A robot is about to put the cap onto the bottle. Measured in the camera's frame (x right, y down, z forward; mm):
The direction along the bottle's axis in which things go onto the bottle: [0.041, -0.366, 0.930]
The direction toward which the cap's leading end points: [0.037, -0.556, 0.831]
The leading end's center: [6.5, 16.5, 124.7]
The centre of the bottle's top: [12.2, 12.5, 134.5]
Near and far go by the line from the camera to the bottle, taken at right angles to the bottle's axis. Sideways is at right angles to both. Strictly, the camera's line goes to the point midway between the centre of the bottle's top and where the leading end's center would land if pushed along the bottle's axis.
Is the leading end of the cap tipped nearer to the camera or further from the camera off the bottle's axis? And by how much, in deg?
nearer, 12.3°

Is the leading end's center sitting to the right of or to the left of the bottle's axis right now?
left

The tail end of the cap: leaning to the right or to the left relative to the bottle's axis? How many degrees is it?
left, 0.8°
